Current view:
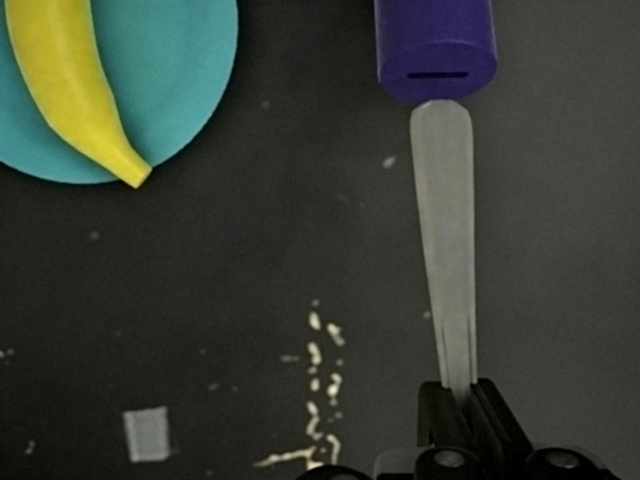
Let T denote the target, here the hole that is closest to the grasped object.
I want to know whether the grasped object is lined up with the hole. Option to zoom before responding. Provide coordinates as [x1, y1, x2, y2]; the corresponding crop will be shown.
[310, 30, 600, 320]
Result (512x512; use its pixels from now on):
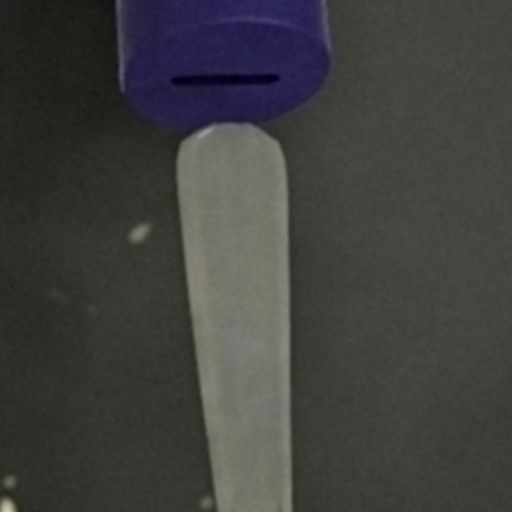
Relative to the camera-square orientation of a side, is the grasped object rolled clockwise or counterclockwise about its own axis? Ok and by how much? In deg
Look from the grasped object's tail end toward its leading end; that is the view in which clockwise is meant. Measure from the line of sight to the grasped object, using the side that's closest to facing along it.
Clockwise, 11 degrees
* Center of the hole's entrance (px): (225, 79)
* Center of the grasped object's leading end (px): (228, 125)
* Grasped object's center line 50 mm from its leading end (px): (249, 452)
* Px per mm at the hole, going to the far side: 3.4
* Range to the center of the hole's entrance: 19.5 cm
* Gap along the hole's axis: 8.0 mm
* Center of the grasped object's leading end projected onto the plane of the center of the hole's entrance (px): (224, 77)
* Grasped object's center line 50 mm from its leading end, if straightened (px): (254, 452)
